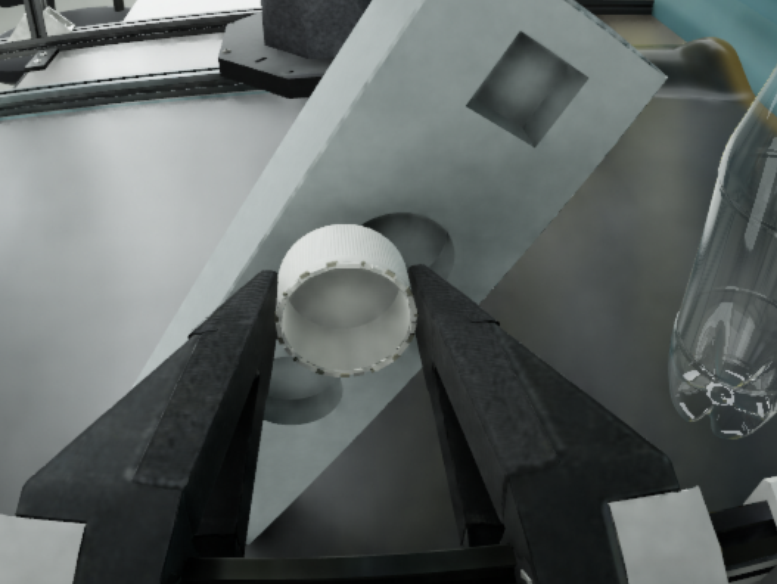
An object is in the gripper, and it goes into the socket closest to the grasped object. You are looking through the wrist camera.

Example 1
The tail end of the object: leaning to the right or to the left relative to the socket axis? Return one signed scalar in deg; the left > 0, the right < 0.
0
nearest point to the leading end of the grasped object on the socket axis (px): (405, 302)
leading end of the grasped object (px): (342, 277)
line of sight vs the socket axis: 38°
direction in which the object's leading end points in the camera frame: [-0.03, -0.47, 0.88]

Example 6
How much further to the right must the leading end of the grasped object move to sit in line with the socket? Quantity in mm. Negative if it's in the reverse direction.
13.8
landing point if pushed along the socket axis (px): (337, 236)

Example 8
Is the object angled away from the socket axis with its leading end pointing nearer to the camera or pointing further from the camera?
further

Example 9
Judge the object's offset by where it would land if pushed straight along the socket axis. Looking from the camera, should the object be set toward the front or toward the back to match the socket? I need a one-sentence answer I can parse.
It should be set toward the back.

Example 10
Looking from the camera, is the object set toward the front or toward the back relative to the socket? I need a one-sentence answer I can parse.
It is set toward the front.
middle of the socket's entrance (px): (396, 262)
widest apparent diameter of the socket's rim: 118 px
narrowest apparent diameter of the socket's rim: 93 px
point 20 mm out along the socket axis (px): (407, 312)
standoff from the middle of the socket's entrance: 16.3 mm
